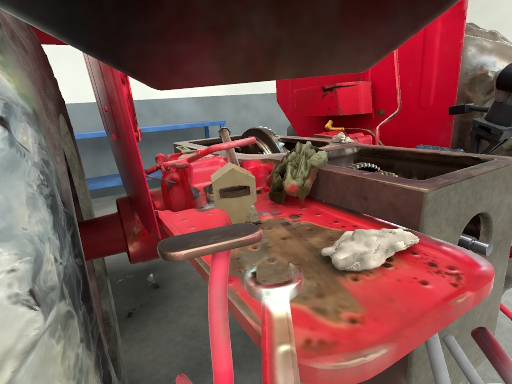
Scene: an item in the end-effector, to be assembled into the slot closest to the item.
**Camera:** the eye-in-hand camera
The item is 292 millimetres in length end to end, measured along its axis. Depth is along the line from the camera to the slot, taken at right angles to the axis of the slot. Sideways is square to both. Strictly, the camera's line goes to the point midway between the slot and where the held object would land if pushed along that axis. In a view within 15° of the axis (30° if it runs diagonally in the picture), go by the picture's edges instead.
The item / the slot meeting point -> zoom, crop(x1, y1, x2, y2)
crop(170, 124, 430, 384)
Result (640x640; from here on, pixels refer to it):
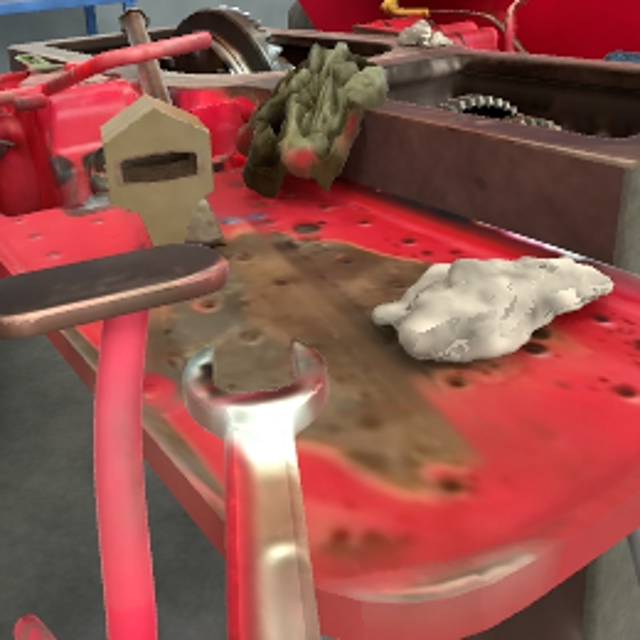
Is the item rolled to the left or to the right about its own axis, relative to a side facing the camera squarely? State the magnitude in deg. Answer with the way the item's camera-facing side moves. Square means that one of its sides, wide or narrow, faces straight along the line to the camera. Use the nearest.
left, 0.9°
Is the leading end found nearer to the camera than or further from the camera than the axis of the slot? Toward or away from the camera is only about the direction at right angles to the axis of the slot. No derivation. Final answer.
nearer
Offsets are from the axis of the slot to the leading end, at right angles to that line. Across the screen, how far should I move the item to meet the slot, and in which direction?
3.6 mm to the left
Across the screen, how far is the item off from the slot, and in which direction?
3.6 mm to the right
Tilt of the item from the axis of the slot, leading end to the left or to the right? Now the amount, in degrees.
right, 11.2°
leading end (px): [252, 351]
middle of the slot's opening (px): [159, 167]
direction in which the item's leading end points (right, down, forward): [0.02, -0.30, 0.95]
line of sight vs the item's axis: 31.7°
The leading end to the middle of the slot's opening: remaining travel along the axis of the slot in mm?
Hard to tell from this far: probably 198 to 238 mm. A closer look would help.
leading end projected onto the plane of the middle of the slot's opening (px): [163, 159]
